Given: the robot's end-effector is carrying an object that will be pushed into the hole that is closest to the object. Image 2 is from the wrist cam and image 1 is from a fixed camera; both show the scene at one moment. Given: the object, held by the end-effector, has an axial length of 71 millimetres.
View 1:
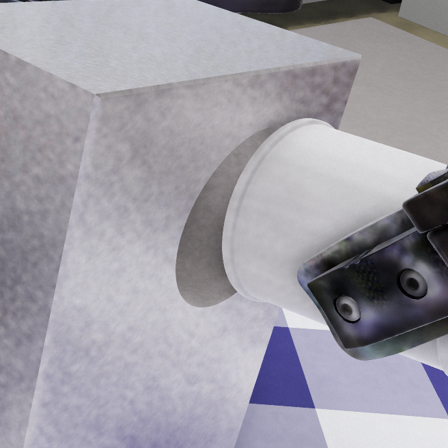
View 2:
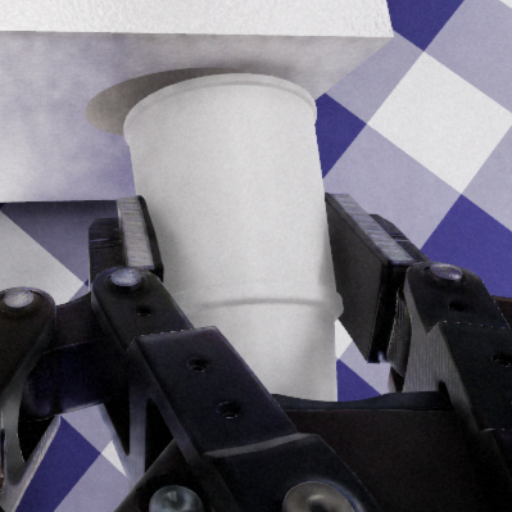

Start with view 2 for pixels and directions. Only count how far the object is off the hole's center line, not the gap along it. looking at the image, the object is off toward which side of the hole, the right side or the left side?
the right side

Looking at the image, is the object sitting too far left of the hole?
No

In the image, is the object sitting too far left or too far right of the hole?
Right

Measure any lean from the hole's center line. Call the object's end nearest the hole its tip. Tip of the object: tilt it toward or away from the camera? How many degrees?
Toward, 9°

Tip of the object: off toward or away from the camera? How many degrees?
Away, 9°
